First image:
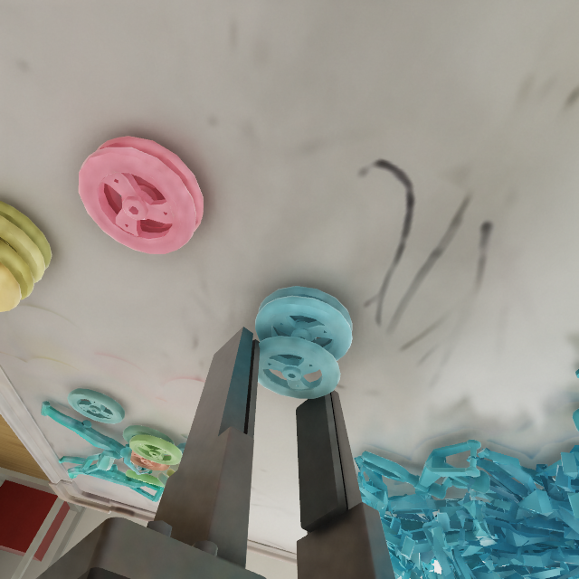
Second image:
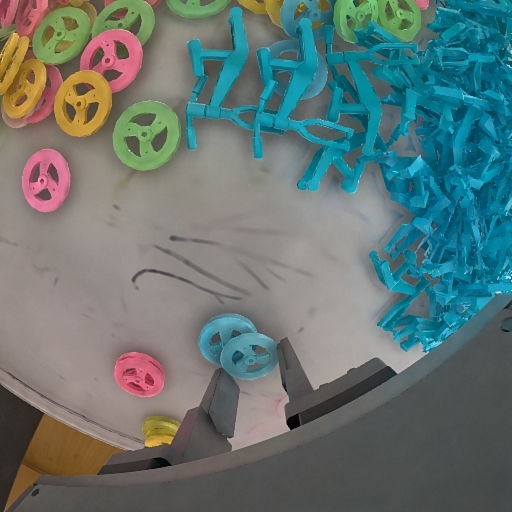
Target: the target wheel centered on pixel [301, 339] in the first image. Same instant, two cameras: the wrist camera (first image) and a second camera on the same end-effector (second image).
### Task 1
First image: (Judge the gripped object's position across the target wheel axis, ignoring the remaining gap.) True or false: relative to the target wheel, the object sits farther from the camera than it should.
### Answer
True
